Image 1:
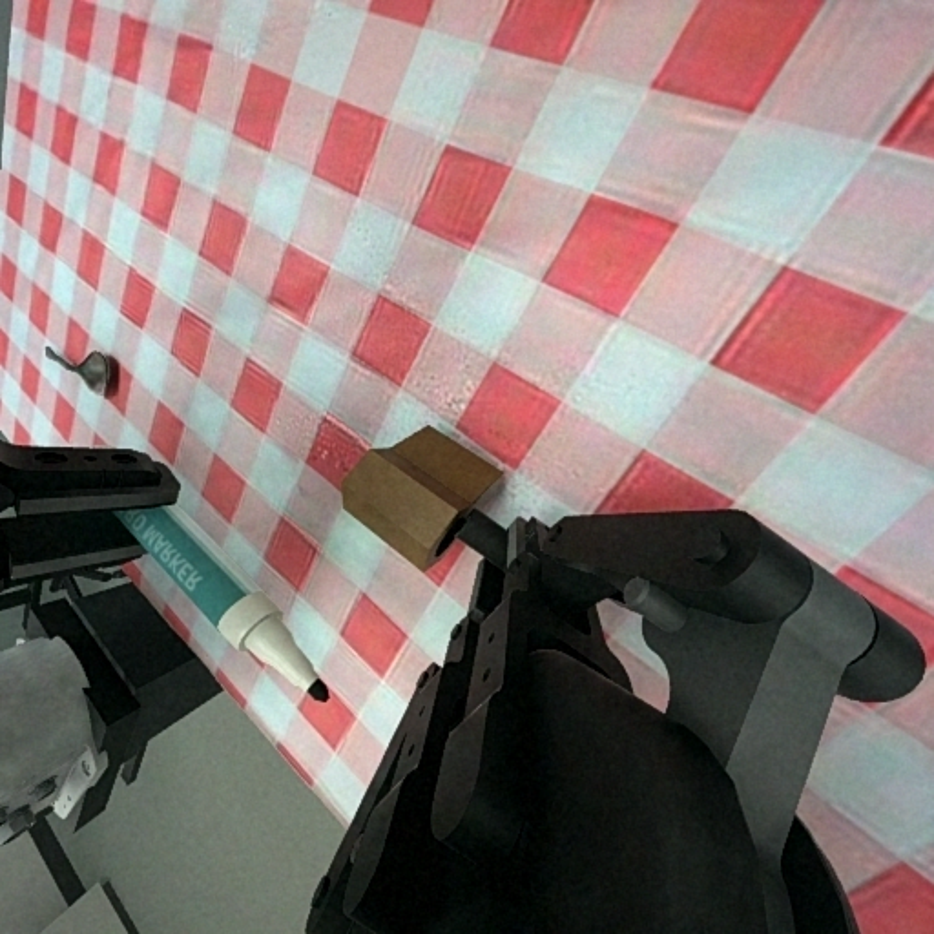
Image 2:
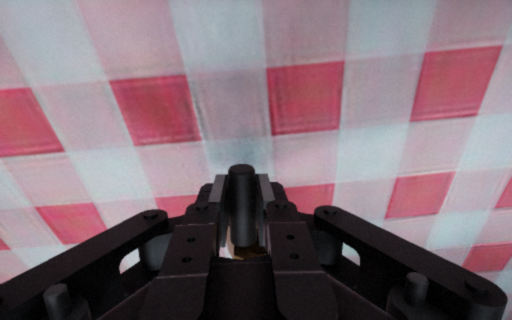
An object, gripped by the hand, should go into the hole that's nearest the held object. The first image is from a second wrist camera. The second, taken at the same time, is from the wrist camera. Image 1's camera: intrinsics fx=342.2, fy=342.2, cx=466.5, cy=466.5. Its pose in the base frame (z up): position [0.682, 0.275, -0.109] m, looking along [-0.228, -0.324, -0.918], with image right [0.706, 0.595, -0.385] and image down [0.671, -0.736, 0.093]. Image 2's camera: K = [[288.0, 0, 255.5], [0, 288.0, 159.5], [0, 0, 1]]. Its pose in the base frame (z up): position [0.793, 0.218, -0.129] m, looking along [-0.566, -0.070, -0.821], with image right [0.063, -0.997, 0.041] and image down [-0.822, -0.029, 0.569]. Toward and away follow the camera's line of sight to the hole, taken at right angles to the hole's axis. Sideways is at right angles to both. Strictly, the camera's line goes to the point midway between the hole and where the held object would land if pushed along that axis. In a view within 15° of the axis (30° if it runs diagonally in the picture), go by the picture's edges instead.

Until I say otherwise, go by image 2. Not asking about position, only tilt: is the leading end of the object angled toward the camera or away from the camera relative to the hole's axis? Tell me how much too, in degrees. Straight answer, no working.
Toward, 14 degrees

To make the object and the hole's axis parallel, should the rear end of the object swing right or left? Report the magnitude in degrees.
Left, 8 degrees

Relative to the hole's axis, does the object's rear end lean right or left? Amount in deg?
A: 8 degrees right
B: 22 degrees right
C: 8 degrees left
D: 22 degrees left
A
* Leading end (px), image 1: (465, 521)
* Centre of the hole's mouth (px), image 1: (450, 537)
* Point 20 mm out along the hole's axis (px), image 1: (488, 565)
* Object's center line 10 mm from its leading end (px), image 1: (484, 535)
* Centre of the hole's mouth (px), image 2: (261, 239)
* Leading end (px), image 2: (243, 238)
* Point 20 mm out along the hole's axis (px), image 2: (257, 214)
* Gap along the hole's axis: 2.5 mm
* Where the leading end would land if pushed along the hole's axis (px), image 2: (244, 241)
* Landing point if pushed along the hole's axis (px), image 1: (460, 518)
